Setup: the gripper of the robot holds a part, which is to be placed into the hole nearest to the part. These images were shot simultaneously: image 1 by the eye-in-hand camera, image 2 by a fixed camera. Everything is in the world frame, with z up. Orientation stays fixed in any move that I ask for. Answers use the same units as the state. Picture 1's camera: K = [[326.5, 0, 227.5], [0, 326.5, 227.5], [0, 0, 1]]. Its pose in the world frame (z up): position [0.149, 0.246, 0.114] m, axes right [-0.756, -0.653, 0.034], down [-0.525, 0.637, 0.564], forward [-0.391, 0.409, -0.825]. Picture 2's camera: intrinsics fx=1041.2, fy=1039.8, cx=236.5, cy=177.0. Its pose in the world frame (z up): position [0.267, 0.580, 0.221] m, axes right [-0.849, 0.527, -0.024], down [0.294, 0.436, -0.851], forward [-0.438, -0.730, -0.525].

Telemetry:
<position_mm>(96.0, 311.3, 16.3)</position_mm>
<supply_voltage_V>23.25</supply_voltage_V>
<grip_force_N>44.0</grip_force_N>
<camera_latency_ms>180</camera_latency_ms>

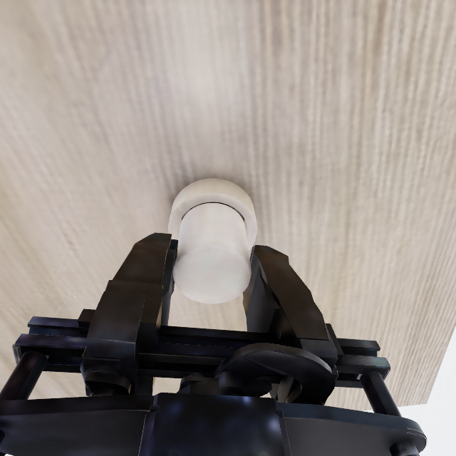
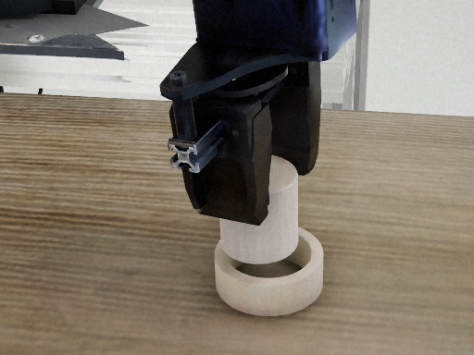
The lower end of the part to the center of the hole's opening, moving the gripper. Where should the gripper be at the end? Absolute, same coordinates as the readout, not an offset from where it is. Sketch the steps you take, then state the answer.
Now at (96.0, 311.3, 16.3)
Move by (-2.3, 2.7, -3.8)
x: 96.0 - 2.3 = 93.7
y: 311.3 + 2.7 = 314.0
z: 16.3 - 3.8 = 12.5
So: (93.7, 314.0, 12.5)
